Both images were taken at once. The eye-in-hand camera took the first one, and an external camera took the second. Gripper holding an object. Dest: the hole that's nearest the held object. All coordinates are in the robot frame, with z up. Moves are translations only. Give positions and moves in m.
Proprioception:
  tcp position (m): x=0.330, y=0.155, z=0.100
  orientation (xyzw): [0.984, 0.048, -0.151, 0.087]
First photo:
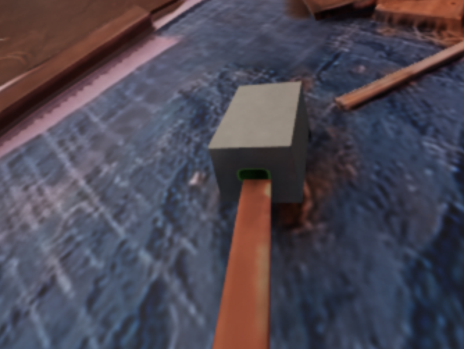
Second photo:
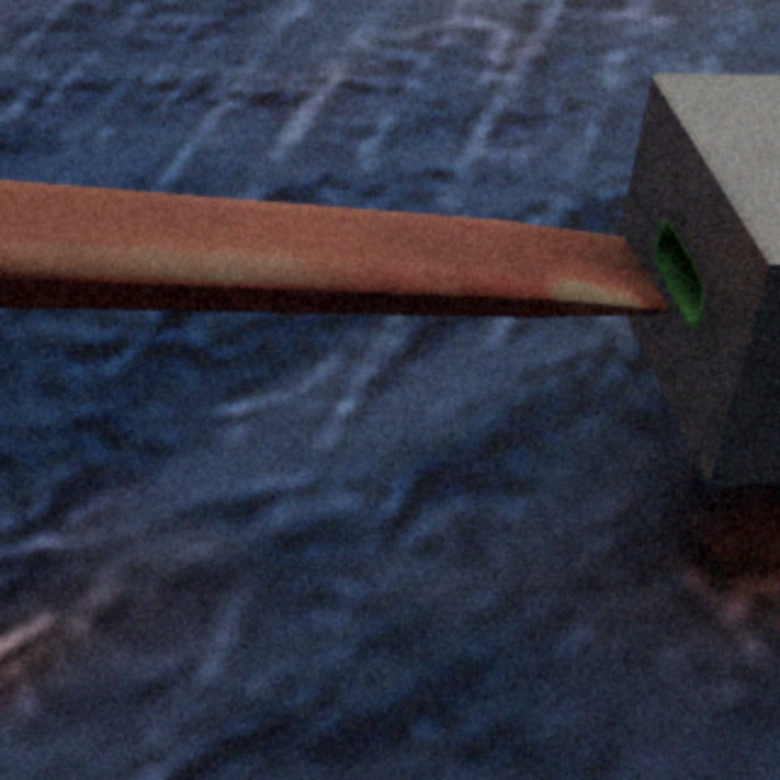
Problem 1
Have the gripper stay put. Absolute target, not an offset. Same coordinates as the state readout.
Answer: x=0.330, y=0.155, z=0.100
